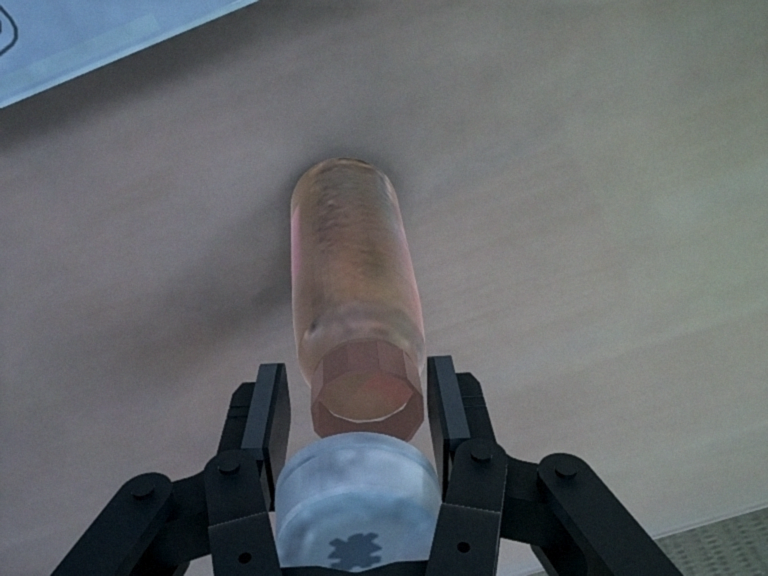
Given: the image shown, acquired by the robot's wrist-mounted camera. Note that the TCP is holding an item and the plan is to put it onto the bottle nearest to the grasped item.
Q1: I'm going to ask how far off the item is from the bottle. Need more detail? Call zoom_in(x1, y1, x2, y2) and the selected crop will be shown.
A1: zoom_in(160, 206, 530, 576)
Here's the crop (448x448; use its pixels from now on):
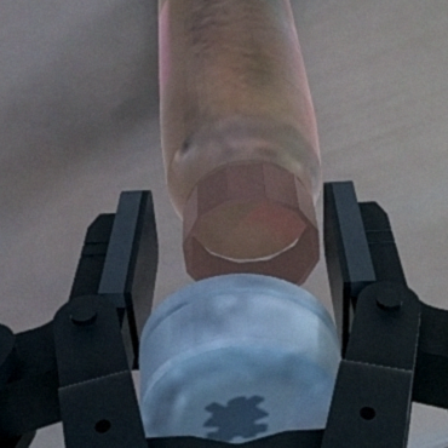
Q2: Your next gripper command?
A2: Move the item 4 mm right and 7 mm farther from the camera. Then push it straight on.
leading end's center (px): (239, 347)
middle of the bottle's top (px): (252, 252)
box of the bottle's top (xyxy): [181, 197, 320, 303]
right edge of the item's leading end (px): (337, 341)
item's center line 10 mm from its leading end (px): (240, 386)
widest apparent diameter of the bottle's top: 139 px
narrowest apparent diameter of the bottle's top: 105 px
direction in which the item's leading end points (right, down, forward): [-0.06, -0.51, 0.86]
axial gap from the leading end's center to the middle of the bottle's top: 37 mm
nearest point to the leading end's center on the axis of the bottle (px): (259, 370)
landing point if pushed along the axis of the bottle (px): (235, 230)
